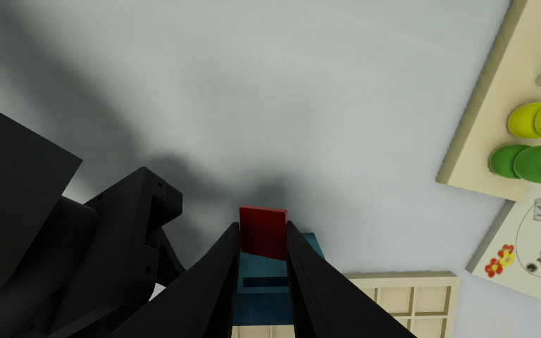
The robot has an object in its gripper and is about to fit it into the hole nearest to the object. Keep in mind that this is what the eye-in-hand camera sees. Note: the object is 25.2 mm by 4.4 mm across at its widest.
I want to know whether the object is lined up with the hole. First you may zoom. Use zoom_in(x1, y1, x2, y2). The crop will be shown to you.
zoom_in(210, 160, 350, 300)
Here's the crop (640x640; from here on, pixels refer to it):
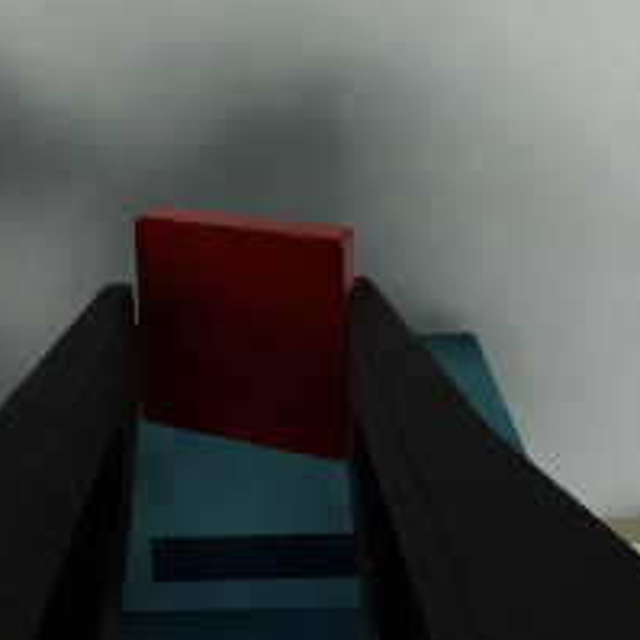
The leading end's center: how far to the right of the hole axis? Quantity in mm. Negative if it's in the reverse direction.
-1.6
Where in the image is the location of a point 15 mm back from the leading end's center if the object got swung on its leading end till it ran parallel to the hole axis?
[241, 311]
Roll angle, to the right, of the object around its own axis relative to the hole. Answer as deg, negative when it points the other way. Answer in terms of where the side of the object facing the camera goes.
-21
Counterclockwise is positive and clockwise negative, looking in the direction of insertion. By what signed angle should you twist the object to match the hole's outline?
+21°
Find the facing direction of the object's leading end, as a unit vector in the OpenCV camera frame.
[0.02, 0.99, 0.13]
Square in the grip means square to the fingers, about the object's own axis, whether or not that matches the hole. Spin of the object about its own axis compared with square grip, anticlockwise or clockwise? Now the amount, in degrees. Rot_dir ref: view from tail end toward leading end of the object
23° clockwise
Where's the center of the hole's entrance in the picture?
[264, 556]
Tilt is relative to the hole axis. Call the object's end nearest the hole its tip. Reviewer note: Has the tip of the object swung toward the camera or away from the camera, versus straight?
The tip has swung 2° toward the camera.
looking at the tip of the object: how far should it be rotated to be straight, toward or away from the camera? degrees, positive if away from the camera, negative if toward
+2°
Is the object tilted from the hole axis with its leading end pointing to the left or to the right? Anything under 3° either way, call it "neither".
neither
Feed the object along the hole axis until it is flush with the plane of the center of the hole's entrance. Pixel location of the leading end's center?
[251, 559]
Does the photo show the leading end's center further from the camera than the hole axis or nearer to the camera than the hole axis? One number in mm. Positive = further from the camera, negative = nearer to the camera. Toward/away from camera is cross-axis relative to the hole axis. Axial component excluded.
-0.3
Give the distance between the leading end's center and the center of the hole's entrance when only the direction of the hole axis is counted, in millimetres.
16.1
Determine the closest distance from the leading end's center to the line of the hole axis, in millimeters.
1.6
